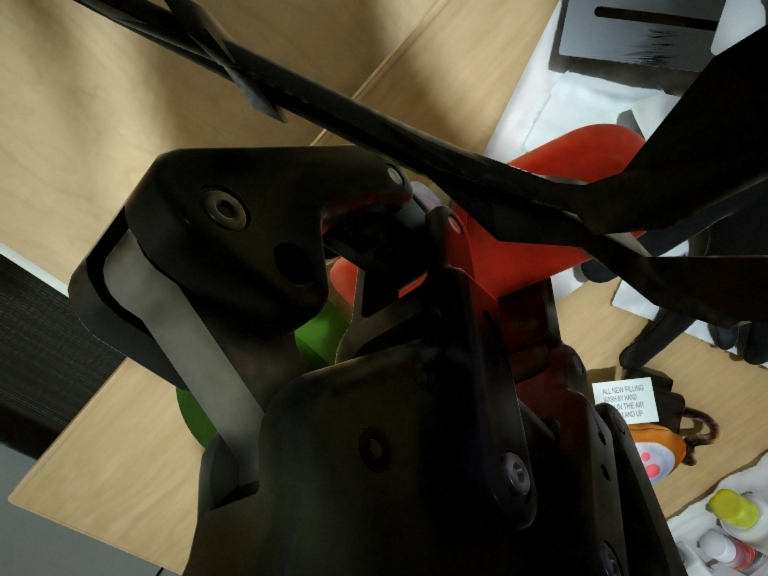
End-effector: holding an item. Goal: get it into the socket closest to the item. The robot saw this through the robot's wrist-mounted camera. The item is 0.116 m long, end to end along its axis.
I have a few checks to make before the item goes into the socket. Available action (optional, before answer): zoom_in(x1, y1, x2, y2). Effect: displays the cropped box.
zoom_in(180, 120, 540, 480)
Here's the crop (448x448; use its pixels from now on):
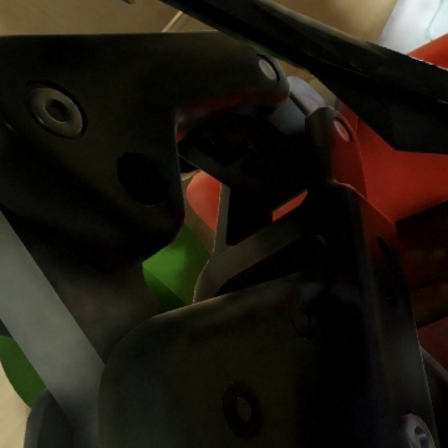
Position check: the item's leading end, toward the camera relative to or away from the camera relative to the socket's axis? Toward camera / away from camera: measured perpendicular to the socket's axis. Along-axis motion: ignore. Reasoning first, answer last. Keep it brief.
Leading end at (232, 220), socket at (144, 304)
Gap along the axis ≈ 27.6 mm
Pushed straight in, it lands at (184, 244)
Its miss has a component of 60.4 px away from the camera
Scale that way ≈ 2.21 px/mm
Offset = 60.4 / 2.21 = 27.3 mm
Answer: Away
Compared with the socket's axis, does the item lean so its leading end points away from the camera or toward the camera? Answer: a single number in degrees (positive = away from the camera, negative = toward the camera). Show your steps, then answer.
If it were straight, the item would be seen about 47° from end-on
It's seen about 43° from end-on
Its tail end leans 47 - 43 = 4° toward the camera, so its leading end points away from the camera
Answer: 4
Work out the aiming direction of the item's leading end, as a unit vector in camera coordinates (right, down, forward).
[-0.65, 0.30, 0.70]
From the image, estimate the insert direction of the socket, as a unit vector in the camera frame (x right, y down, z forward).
[-0.68, 0.33, 0.65]
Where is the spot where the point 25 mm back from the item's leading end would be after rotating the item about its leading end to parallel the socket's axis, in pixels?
(283, 195)
